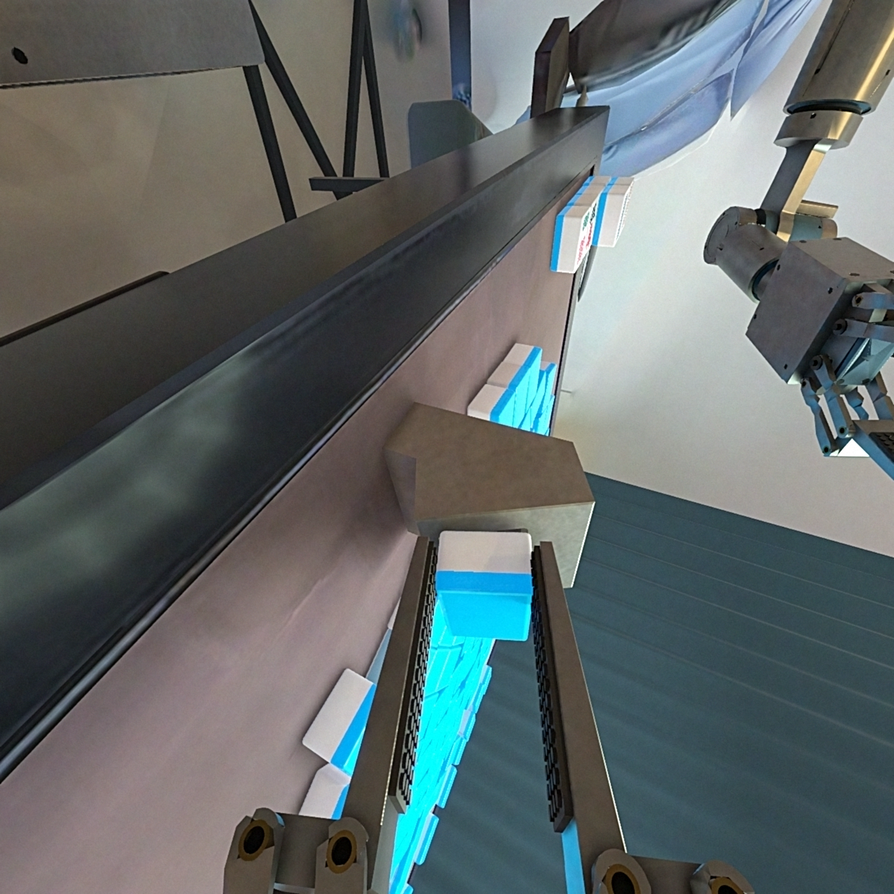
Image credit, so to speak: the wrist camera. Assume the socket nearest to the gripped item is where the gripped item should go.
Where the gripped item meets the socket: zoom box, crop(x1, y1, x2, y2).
crop(410, 480, 570, 640)
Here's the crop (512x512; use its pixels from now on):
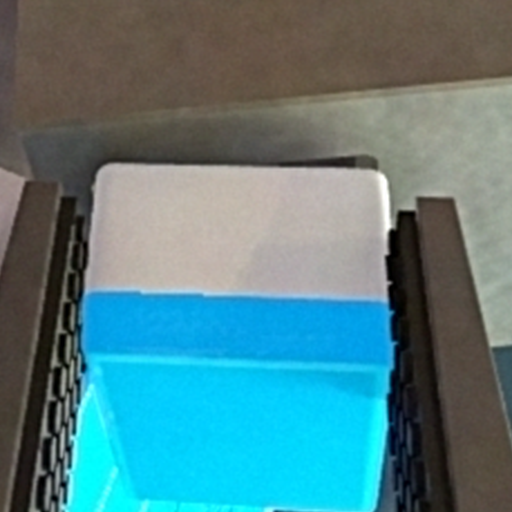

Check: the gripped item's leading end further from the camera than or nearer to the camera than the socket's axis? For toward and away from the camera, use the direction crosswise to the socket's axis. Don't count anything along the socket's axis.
nearer

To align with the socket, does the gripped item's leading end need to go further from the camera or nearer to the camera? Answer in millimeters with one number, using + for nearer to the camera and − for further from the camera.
-5.7

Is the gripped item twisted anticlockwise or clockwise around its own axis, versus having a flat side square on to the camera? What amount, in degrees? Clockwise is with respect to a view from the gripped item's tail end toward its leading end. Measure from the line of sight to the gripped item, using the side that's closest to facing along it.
anticlockwise, 2°

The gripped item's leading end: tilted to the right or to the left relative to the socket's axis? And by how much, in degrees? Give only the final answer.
right, 7°
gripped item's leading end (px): [245, 261]
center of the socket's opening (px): [242, 262]
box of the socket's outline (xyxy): [89, 153, 379, 349]
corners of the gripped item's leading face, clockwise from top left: [95, 159], [387, 165], [369, 346], [133, 336]
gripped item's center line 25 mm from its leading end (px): [241, 443]
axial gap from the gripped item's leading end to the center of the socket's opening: 2.8 mm
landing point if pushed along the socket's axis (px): [243, 243]
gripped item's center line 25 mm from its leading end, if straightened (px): [265, 444]
